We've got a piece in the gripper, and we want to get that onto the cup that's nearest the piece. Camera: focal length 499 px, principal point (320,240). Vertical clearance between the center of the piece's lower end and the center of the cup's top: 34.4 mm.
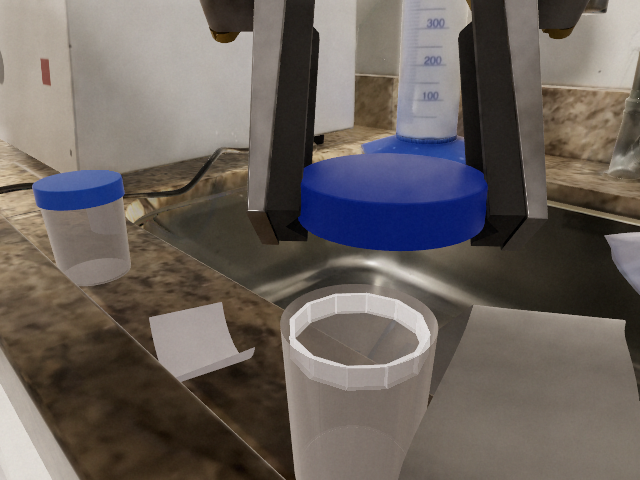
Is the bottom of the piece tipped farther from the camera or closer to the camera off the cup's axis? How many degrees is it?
0.4° farther

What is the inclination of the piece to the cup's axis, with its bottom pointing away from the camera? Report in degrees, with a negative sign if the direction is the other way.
0.4

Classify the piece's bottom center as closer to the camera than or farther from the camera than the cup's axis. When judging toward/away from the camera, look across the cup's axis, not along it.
Closer

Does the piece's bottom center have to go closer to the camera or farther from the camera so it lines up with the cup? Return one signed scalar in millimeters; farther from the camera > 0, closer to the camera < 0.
2.0

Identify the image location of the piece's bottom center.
(389,213)

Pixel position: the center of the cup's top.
(358,326)

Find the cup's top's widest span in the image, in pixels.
140

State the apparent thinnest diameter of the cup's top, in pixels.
75

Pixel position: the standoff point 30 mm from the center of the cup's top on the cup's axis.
(360,226)

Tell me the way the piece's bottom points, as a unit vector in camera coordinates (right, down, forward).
[0.01, 0.92, 0.39]

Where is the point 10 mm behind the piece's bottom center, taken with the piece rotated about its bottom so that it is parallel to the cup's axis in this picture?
(390,174)

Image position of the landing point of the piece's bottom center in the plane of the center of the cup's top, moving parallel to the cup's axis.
(384,331)
